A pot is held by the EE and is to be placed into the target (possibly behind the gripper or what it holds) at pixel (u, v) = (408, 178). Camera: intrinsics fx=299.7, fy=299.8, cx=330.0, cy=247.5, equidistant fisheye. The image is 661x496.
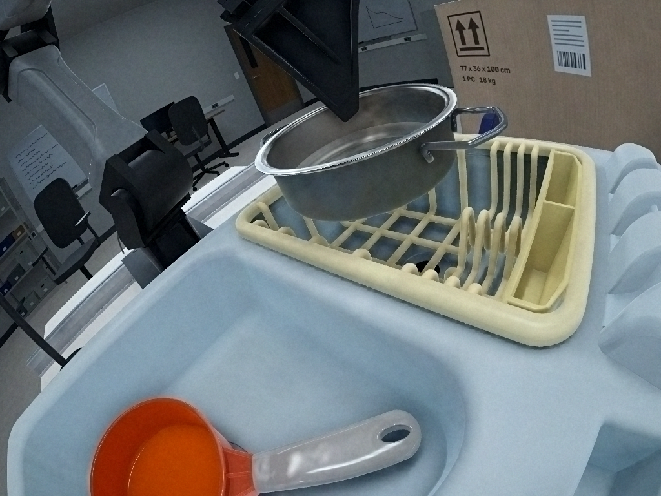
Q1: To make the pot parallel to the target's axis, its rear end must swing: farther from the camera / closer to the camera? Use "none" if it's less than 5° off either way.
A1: none
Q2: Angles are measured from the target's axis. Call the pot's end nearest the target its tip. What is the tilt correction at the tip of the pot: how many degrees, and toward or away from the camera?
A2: 3° toward the camera
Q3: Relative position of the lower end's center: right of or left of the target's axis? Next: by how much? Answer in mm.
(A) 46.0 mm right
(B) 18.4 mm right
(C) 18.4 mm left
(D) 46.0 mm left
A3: C
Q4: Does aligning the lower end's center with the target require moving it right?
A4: yes
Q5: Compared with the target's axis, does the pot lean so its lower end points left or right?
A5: right
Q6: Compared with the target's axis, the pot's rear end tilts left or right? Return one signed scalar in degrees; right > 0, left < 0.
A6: -2
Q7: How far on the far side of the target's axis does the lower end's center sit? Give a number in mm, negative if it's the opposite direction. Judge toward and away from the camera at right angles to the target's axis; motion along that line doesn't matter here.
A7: 3.5
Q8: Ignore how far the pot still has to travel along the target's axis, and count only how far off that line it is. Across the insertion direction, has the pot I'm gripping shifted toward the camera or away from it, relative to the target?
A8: It has shifted away from the camera.
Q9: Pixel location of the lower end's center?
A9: (370,170)
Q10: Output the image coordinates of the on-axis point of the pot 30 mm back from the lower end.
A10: (351,117)
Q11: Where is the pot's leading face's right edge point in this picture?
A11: (449,148)
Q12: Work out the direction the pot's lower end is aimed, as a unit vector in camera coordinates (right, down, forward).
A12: [0.36, 0.71, 0.60]
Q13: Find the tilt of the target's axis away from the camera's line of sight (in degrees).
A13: 63°
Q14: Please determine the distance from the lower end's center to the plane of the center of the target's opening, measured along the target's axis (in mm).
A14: 8.2 mm
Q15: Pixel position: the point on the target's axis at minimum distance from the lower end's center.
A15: (405,164)
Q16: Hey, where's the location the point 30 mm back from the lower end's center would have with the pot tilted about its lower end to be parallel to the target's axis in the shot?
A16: (353,116)
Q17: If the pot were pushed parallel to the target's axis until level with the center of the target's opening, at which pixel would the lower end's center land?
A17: (374,183)
